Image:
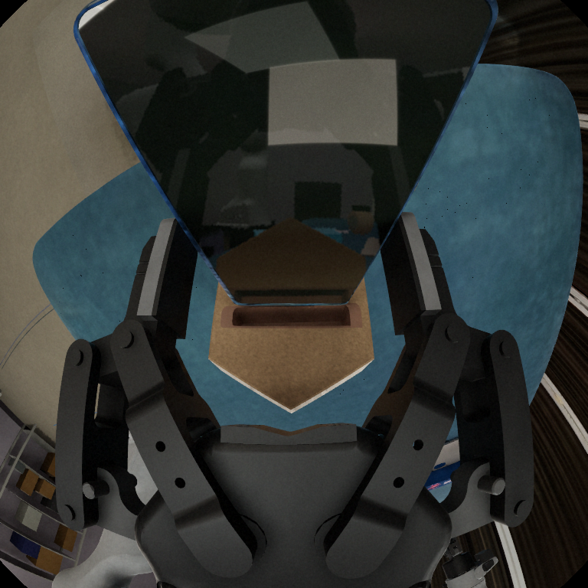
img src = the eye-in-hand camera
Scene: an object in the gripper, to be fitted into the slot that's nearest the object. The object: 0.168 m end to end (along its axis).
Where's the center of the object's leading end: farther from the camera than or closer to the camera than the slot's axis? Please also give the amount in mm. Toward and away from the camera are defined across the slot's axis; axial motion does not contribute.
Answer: Farther, 8.1 mm

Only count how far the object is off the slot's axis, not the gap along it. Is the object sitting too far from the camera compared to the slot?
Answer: Yes

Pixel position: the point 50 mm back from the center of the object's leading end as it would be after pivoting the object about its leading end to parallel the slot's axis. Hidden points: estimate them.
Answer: (288, 252)

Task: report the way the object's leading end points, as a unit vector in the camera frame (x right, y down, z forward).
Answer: [0.00, 0.33, 0.94]

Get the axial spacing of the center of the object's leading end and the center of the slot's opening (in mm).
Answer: 6.2 mm

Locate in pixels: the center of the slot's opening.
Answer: (291, 315)

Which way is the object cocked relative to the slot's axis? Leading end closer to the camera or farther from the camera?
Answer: Farther

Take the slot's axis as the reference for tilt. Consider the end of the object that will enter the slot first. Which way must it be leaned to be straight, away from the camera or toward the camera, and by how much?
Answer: Toward the camera, 9.5°

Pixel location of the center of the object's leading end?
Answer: (290, 299)

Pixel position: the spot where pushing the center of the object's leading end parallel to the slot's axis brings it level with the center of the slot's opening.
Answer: (290, 304)

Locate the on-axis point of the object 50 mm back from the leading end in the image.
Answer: (288, 266)
